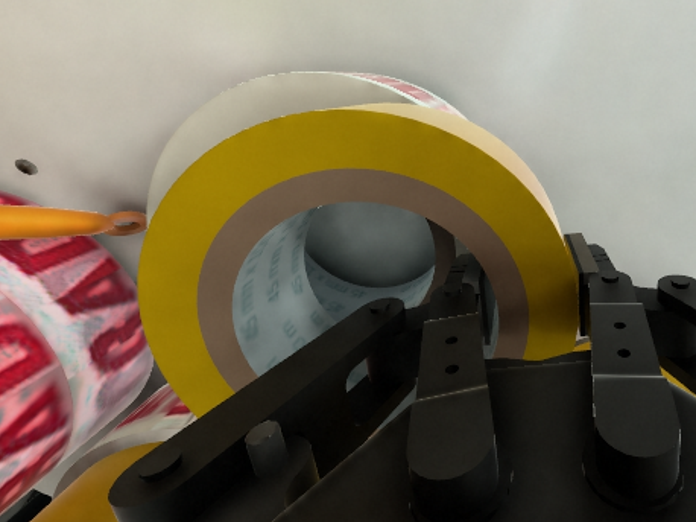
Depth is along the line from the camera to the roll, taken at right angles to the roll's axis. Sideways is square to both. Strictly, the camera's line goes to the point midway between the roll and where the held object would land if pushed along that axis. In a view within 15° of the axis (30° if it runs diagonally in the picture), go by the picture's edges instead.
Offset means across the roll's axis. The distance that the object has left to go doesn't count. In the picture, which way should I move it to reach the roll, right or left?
left
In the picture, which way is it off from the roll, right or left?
right
